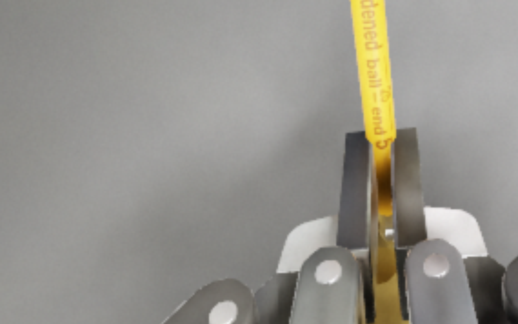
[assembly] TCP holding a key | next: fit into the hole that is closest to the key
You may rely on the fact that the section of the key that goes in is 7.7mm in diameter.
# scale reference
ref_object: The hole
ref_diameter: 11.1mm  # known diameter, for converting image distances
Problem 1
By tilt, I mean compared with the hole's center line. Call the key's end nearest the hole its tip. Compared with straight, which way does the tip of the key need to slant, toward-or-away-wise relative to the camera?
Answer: Toward the camera
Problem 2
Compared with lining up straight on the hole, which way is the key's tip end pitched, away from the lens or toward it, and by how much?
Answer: Away from the lens, 2°
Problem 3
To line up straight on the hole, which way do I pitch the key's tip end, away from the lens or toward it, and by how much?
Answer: Toward the lens, 2°
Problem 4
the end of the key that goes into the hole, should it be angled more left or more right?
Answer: right
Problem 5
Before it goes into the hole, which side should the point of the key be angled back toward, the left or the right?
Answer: It should be angled back toward the right.
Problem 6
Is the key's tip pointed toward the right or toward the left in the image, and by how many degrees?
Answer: Toward the left, 4°
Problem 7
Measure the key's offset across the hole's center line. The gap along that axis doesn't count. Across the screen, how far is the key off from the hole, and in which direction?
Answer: 5.2 mm to the right
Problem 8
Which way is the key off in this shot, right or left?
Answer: It's off to the right.
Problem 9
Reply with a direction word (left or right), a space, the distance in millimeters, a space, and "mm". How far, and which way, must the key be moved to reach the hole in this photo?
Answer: left 5.2 mm
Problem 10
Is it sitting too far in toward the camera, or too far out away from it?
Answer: Too far out away from it
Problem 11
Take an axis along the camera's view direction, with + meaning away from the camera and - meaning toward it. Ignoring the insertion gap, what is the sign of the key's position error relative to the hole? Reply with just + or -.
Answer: +
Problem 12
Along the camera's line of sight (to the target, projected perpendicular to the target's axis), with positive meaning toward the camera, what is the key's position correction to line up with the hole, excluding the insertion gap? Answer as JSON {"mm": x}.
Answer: {"mm": 7.1}
